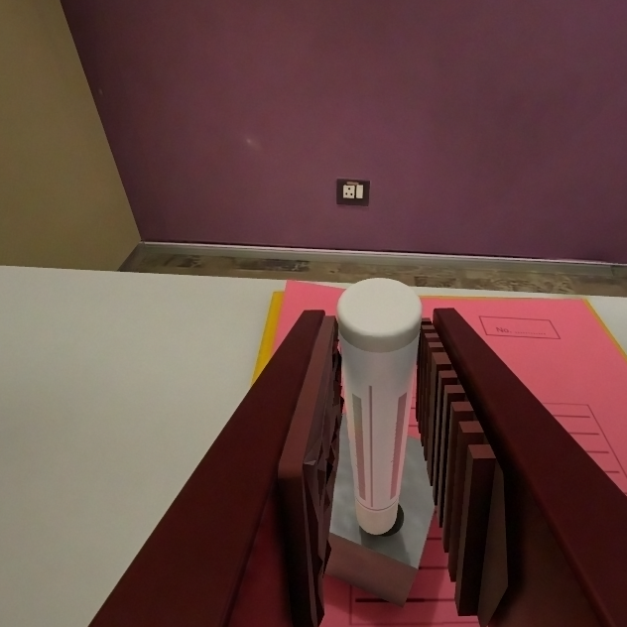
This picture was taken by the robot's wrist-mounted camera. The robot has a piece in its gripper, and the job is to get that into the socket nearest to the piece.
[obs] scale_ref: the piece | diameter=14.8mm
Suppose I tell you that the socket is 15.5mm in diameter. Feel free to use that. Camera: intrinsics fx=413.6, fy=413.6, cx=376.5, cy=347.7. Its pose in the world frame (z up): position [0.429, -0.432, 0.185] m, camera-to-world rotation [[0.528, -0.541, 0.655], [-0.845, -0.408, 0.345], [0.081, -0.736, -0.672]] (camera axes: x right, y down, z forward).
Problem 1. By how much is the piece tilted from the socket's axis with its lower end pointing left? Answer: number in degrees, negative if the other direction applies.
-3
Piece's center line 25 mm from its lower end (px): (376, 487)
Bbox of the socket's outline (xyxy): [363, 496, 404, 536]

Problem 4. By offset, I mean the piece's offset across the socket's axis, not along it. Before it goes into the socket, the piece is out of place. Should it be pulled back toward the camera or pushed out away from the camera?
Pushed out

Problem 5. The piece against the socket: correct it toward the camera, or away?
away

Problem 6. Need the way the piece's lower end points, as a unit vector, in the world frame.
[0.15, 0.01, -0.99]

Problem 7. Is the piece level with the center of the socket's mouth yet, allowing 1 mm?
No

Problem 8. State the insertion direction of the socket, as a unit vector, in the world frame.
[0.00, 0.00, -1.00]
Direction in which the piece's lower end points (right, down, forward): [-0.01, 0.64, 0.77]

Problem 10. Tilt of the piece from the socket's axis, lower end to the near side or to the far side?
Far side
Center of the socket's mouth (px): (383, 515)

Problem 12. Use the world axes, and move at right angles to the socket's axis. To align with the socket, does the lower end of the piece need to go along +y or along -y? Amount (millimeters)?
1.6 mm -y
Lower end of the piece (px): (376, 514)
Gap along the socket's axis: 4.5 mm
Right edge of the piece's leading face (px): (396, 518)
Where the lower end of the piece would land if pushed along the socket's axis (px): (375, 519)

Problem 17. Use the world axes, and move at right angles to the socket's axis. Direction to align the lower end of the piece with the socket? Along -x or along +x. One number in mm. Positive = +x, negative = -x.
3.0
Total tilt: 9 degrees
